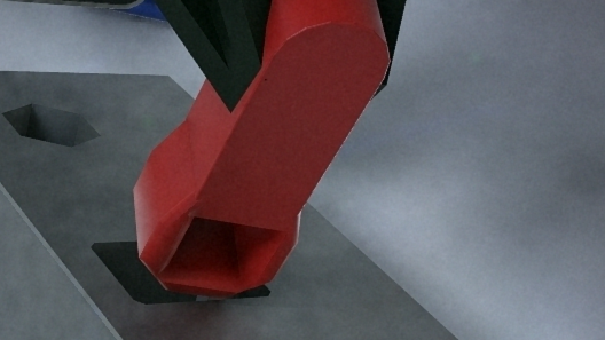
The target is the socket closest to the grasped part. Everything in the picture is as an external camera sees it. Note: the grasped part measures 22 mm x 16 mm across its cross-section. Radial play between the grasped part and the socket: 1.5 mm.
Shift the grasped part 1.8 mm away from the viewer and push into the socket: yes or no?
No. Tilt the grasped part's rear end 10.1° to the left and 20.4° away from the viewer, pivoting on its leading end. Twist it 16.3° anticlockwise, as seen from its rear end. Then make that move, and slide it straight in.

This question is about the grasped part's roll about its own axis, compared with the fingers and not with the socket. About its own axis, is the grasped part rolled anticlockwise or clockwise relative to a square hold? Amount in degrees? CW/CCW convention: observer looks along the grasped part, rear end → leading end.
11.3° clockwise

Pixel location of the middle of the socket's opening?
(180, 269)

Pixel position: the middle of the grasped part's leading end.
(189, 259)

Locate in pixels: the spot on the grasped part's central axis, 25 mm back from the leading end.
(247, 155)

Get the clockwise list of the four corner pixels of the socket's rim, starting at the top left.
(86, 243), (219, 237), (275, 296), (137, 305)

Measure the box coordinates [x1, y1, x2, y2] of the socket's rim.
[86, 237, 275, 305]

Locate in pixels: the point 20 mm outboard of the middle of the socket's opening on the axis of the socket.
(209, 157)

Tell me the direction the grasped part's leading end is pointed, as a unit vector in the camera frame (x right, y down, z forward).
[-0.34, 0.61, 0.71]

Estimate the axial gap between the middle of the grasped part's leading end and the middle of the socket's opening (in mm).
3.1

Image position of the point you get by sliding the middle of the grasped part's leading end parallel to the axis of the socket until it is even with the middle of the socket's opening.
(185, 276)
